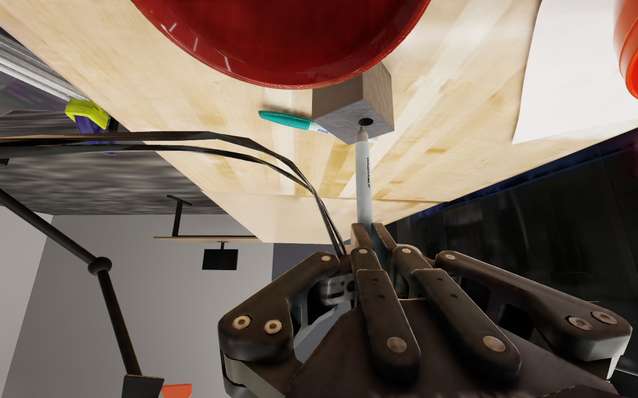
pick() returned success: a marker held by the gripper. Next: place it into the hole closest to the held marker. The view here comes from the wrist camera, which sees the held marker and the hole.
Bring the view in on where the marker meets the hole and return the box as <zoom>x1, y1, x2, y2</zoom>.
<zoom>310, 100, 410, 200</zoom>
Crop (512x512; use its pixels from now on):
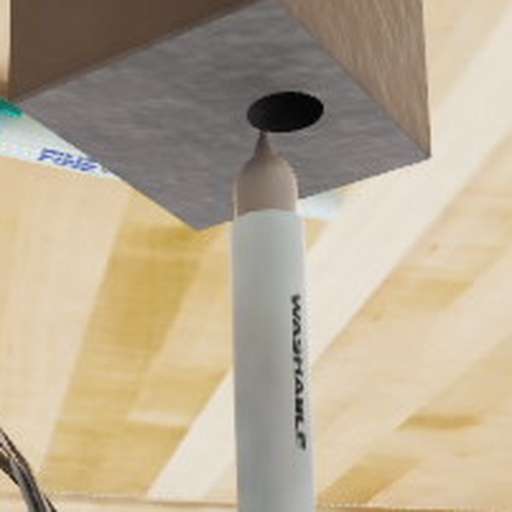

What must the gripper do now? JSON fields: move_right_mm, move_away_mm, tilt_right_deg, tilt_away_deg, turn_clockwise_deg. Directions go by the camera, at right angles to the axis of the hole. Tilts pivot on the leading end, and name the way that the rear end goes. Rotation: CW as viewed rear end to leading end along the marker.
{"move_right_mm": 3.2, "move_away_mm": 2.0, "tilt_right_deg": 0, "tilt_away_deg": -1, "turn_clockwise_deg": 0}

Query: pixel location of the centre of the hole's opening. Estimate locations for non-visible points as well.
[284, 112]

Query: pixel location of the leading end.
[262, 131]

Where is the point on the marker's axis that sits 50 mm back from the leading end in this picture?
[274, 467]

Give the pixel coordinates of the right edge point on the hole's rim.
[323, 109]

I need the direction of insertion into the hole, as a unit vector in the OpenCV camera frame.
[0.02, -0.97, 0.25]

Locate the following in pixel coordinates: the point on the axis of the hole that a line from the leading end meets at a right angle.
[285, 137]

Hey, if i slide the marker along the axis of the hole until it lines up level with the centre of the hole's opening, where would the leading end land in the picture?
[262, 107]

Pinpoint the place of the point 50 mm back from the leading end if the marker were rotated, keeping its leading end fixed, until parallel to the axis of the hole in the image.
[271, 466]
